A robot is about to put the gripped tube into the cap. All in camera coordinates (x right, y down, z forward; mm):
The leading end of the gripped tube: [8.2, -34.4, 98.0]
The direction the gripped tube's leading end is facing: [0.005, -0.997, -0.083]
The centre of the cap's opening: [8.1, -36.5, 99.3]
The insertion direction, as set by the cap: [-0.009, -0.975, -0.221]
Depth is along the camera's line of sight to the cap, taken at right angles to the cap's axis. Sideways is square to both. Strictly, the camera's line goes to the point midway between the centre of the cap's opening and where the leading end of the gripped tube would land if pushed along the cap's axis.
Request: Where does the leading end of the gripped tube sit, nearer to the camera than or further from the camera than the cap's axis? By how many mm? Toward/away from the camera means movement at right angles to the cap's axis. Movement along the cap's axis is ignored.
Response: 1.7 mm nearer
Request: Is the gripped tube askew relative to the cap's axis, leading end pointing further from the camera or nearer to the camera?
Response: Further
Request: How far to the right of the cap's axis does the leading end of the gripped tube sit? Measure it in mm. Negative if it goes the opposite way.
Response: +0.3
